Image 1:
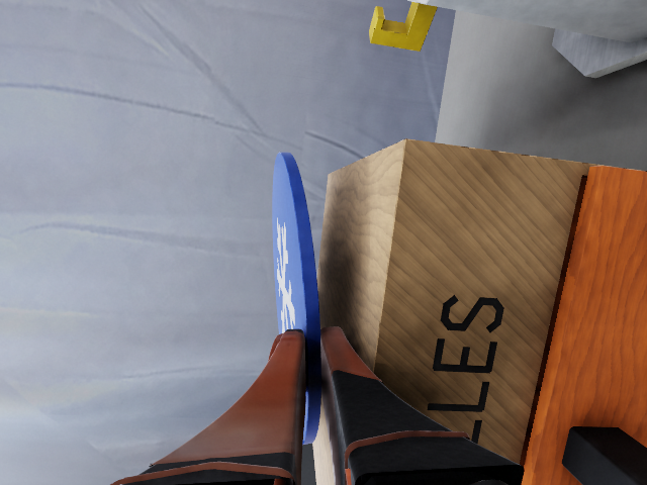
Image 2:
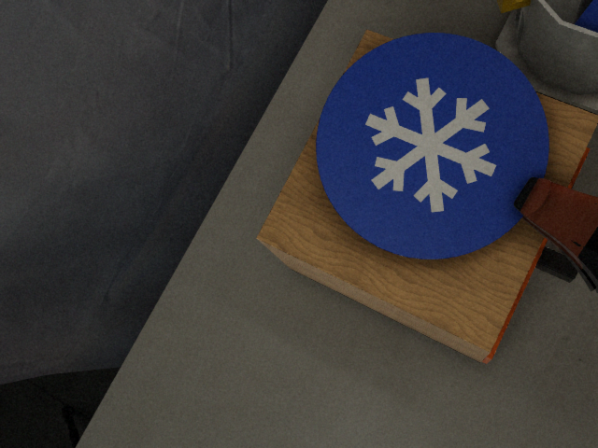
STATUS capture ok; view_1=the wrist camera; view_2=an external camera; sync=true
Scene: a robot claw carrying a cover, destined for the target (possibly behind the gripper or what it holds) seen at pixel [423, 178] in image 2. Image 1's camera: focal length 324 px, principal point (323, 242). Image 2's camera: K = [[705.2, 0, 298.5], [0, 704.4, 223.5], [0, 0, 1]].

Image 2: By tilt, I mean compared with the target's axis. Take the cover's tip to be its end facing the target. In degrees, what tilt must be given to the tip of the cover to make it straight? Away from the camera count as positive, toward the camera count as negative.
-10.0°
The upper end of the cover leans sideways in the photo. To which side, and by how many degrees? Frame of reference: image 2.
Right, 2.5°
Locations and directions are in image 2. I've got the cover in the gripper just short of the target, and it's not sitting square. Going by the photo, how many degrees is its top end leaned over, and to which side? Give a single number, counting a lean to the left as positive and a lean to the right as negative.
-2.5°
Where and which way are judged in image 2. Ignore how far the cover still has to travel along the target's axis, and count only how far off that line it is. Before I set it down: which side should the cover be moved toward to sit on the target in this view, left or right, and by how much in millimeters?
Left, 5.0 millimeters
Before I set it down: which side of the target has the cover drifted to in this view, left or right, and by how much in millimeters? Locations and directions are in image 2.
Right, 5.0 millimeters
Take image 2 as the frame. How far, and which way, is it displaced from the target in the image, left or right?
5.0 mm right
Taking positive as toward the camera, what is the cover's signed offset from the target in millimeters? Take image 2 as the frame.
-15.1 mm
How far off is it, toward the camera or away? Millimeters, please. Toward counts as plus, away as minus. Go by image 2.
-15.1 mm
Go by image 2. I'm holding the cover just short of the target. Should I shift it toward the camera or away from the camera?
I should shift it toward the camera.
